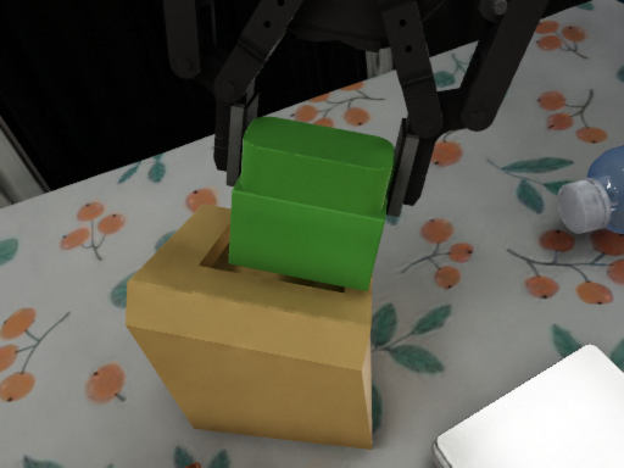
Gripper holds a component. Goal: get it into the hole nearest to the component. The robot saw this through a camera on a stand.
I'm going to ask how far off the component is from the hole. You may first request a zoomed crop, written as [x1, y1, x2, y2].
[140, 20, 500, 380]
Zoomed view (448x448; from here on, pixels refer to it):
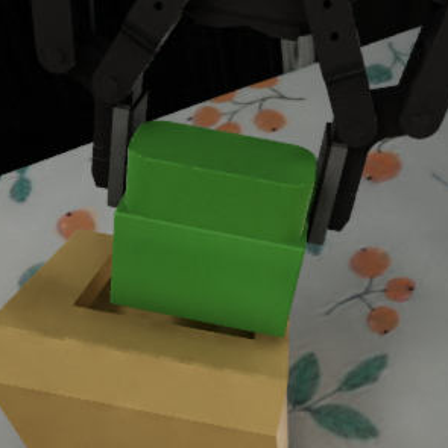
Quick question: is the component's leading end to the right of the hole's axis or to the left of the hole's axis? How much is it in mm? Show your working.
Leading end at [210, 268], hole at [177, 288]
Gap along the axis ≈ 12.6 mm
Pushed straight in, it lands at [205, 298]
Its miss has a component of 29.0 px to the right
Scale that way ≈ 2.54 px/mm
Offset = 29.0 / 2.54 = 11.4 mm
Final answer: right, 11.4 mm
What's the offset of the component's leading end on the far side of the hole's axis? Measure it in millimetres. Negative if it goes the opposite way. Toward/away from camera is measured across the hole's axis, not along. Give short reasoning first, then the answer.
Leading end at [210, 268], hole at [177, 288]
Gap along the axis ≈ 12.6 mm
Pushed straight in, it lands at [205, 298]
Its miss has a component of 5.8 px nearer to the camera
Scale that way ≈ 1.0 px/mm
Offset = 5.8 / 1.0 = 5.8 mm
Final answer: -5.8
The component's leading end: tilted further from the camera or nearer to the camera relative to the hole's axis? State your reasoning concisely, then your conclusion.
If it were straight, the component would be seen about 69° from end-on
It's seen about 53° from end-on
Its rear end leans 69 - 53 = 16° nearer to the camera, so its leading end points further from the camera
Final answer: further
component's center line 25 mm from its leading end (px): [218, 214]
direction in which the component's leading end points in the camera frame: [-0.12, 0.79, 0.60]
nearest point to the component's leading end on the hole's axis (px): [182, 258]
